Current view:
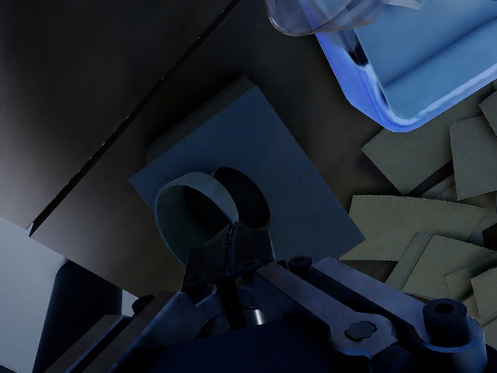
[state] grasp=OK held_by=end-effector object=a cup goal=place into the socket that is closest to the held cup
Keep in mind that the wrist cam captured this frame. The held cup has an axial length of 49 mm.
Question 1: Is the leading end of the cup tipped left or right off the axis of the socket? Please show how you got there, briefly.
Leading end at (210, 204)
30 mm back along its center line: (203, 221)
If it were straight, that would be at (201, 217)
The difference has a component of 2.0 px right
At about 2.4 px/mm, that's 2.0 / 2.4 = 0.8 mm
Its tail end leans asin(0.8 / 30) = 2° that way, so its leading end points left
=> left
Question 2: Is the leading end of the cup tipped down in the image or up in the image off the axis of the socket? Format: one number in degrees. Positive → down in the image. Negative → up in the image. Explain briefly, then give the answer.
Leading end at (210, 204)
30 mm back along its center line: (203, 221)
If it were straight, that would be at (201, 217)
The difference has a component of 4.0 px down in the image
At about 2.37 px/mm, that's 4.0 / 2.37 = 1.7 mm
Its tail end leans asin(1.7 / 30) = 3° that way, so its leading end points up in the image
=> -3
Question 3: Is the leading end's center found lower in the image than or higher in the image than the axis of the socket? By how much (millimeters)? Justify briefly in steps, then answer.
Leading end at (210, 204), socket at (239, 204)
Gap along the axis ≈ 9.0 mm
Pushed straight in, it lands at (212, 201)
Its miss has a component of 3.3 px up in the image
Scale that way ≈ 1.98 px/mm
Offset = 3.3 / 1.98 = 1.7 mm
=> 1.7 mm higher
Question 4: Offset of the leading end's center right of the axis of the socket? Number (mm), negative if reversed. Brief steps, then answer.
Leading end at (210, 204), socket at (239, 204)
Gap along the axis ≈ 9.0 mm
Pushed straight in, it lands at (212, 201)
Its miss has a component of 26.3 px left
Scale that way ≈ 2.0 px/mm
Offset = 26.3 / 2.0 = 13.2 mm
=> -13.2
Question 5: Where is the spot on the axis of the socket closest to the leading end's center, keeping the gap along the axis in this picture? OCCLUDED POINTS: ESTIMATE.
(237, 207)
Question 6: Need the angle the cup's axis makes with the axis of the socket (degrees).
4
